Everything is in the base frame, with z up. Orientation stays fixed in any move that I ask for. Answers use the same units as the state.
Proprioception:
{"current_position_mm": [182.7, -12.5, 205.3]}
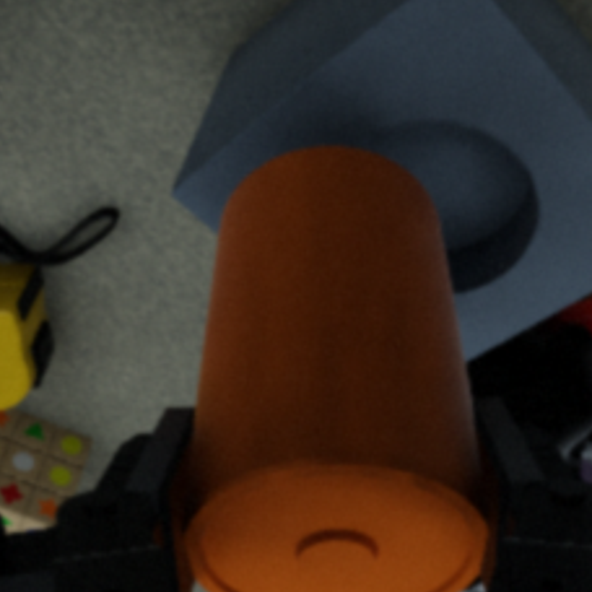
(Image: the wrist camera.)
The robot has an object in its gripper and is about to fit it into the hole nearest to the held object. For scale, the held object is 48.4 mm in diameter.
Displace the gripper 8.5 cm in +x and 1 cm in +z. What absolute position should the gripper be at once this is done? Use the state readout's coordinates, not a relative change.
[267.7, -12.5, 215.3]
